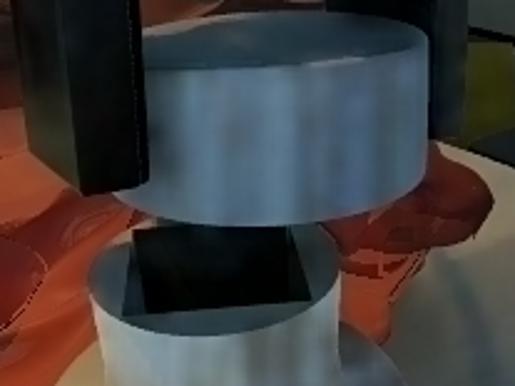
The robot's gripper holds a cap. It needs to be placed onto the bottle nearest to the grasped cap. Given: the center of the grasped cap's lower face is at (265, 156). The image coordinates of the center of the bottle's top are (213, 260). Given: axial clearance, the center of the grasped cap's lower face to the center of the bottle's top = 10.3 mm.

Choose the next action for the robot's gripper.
Move the cap 7 mm left and 7 mm towards the camera. Then guide it straight on.
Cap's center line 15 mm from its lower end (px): (255, 37)
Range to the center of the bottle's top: 8.0 cm
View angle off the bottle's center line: 60°
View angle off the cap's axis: 70°
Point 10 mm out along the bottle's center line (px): (205, 185)
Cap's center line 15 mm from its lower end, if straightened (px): (256, 37)
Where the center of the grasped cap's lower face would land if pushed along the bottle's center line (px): (269, 230)
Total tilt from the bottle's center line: 1°
